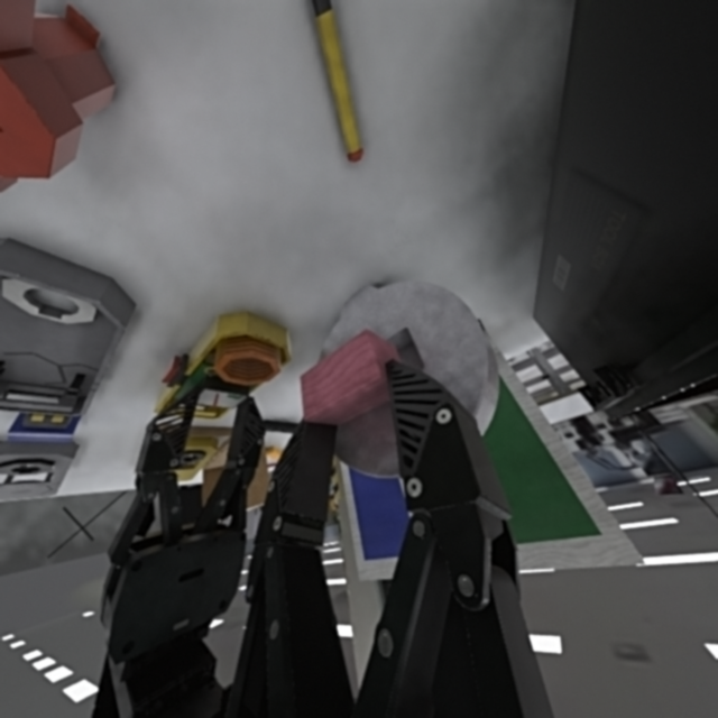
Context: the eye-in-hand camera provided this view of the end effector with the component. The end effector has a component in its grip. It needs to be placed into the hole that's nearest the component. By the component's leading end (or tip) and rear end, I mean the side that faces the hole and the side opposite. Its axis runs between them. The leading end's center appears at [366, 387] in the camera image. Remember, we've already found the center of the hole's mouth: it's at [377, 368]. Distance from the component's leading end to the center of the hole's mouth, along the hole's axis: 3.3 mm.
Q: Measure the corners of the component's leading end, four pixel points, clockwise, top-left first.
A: [332, 385], [395, 345], [412, 389], [339, 425]
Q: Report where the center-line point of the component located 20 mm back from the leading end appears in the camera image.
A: [348, 381]
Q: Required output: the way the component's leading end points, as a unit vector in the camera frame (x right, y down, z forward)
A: [0.63, 0.29, 0.72]
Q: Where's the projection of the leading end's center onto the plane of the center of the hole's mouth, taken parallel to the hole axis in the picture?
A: [369, 388]
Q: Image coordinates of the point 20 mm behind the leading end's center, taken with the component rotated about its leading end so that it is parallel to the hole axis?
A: [348, 380]
